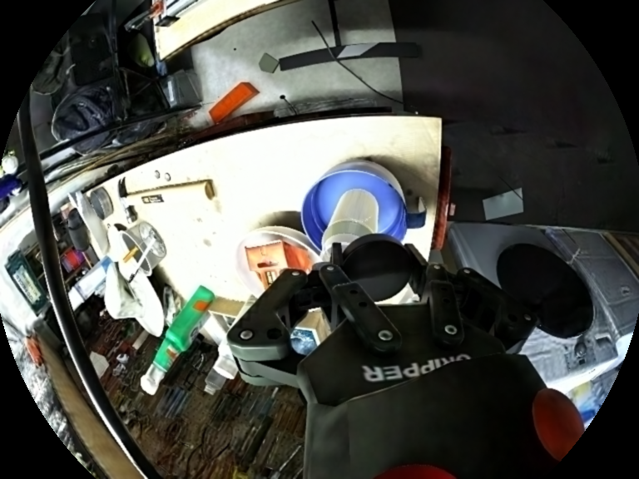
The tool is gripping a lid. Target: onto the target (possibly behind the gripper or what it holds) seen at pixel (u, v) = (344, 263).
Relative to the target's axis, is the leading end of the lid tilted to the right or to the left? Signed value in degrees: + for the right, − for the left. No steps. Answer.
-11.2
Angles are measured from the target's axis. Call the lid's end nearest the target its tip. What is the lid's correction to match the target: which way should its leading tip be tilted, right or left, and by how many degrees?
Right, 11.2 degrees
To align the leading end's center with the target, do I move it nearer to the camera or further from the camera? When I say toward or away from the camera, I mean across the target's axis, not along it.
Further
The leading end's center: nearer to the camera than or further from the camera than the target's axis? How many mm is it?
Nearer, 11 mm
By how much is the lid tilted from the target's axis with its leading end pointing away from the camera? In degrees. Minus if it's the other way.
9.7
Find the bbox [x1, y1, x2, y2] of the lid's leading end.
[338, 232, 407, 293]
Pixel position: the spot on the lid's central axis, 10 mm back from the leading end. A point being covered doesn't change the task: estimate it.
[376, 273]
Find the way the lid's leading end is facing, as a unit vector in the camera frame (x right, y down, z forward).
[0.05, -0.42, 0.90]
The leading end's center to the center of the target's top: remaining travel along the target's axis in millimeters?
10 mm
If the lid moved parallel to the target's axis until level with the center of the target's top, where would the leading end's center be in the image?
[374, 257]
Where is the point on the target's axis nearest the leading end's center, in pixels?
[342, 271]
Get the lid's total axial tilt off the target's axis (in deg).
14.7 deg
